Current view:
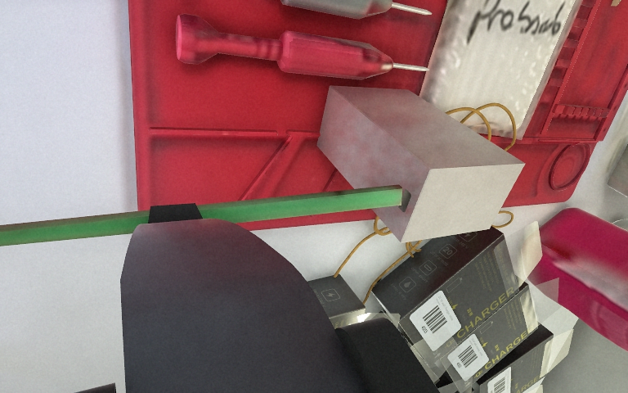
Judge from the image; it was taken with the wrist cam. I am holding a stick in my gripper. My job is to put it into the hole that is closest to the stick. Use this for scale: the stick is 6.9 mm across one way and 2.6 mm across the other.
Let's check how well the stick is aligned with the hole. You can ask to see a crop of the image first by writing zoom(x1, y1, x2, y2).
zoom(330, 150, 470, 290)
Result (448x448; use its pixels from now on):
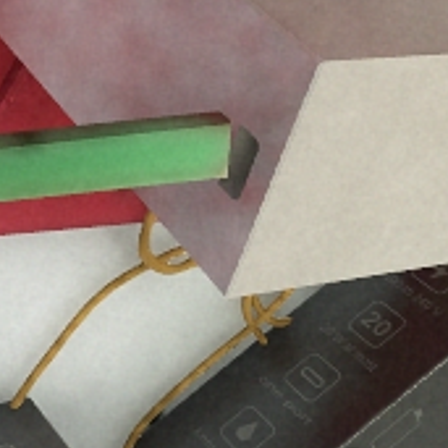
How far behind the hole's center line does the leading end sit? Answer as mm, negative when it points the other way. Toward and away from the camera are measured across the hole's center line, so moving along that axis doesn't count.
-5.4
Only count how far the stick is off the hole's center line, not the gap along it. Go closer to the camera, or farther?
Farther.
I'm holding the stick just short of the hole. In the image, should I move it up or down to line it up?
down
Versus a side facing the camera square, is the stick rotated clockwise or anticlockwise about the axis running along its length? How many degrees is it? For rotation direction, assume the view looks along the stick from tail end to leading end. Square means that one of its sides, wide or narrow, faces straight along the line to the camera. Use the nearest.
Clockwise, 33 degrees
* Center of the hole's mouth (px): (239, 164)
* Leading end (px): (230, 147)
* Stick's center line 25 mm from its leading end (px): (21, 169)
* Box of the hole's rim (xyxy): [217, 123, 261, 204]
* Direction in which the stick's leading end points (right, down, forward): [0.90, -0.08, 0.43]
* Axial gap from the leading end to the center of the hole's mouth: 5.3 mm
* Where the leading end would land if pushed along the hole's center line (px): (270, 144)
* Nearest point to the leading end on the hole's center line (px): (200, 168)
